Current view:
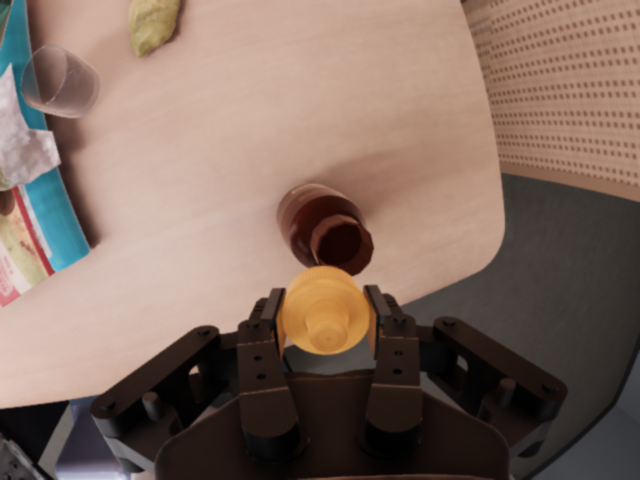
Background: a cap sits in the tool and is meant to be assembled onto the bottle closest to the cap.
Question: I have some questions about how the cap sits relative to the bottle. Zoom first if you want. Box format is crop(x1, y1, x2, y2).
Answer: crop(240, 170, 420, 350)
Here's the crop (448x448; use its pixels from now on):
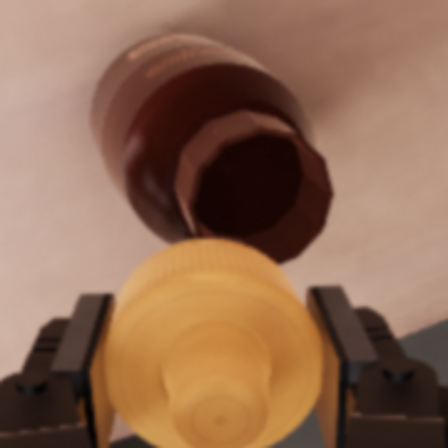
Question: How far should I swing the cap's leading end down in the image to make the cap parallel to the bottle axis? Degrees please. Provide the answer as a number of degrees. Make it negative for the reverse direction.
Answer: 1
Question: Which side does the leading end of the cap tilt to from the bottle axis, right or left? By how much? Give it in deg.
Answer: 11° right
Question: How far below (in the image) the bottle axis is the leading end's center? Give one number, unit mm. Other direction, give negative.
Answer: 17.0
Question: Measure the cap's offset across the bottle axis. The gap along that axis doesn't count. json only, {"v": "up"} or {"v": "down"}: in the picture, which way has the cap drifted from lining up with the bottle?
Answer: {"v": "down"}
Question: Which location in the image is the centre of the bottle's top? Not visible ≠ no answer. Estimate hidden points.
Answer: (262, 200)
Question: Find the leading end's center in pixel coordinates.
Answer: (208, 322)
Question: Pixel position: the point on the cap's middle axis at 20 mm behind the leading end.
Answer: (209, 373)
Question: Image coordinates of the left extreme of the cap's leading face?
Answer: (114, 321)
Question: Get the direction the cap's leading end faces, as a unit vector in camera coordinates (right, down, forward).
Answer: [-0.01, -0.30, 0.95]
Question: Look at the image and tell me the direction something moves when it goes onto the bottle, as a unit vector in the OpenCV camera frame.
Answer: [-0.19, -0.28, 0.94]
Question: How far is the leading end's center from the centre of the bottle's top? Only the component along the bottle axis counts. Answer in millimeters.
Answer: 25.2 mm
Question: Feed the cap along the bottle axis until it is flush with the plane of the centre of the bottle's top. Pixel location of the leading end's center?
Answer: (186, 274)
